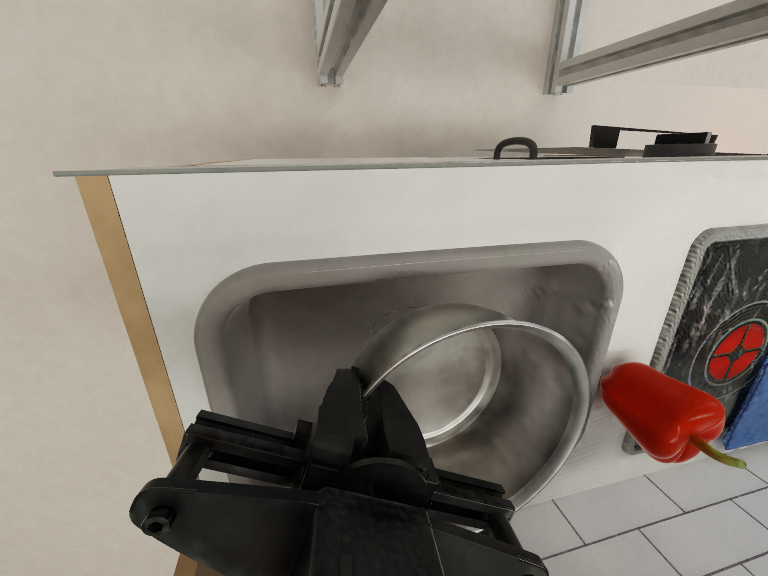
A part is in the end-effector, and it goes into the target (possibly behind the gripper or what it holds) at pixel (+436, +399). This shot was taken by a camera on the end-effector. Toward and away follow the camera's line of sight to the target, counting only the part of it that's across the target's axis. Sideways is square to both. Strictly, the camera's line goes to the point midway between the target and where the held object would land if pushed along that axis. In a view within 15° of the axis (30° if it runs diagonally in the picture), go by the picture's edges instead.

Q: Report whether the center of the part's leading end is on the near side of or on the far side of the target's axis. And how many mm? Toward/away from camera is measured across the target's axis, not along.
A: Near side, 23.8 mm
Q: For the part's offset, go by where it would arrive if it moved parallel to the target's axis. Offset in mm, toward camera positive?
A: 23.8 mm
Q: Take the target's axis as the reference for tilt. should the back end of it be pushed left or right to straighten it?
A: left
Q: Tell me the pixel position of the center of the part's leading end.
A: [426, 378]
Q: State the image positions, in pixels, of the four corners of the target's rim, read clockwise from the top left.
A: [202, 294], [625, 255], [569, 458], [258, 535]
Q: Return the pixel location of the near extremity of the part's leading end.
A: [394, 322]
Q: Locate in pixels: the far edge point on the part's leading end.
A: [453, 424]
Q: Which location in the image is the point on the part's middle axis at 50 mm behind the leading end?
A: [474, 444]
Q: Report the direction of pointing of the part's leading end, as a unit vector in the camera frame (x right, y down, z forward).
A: [-0.29, -0.31, 0.91]
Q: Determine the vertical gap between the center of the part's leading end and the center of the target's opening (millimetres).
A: 6.4 mm
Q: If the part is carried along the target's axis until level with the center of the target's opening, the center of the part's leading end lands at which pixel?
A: [422, 371]
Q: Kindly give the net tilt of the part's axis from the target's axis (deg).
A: 4.3°
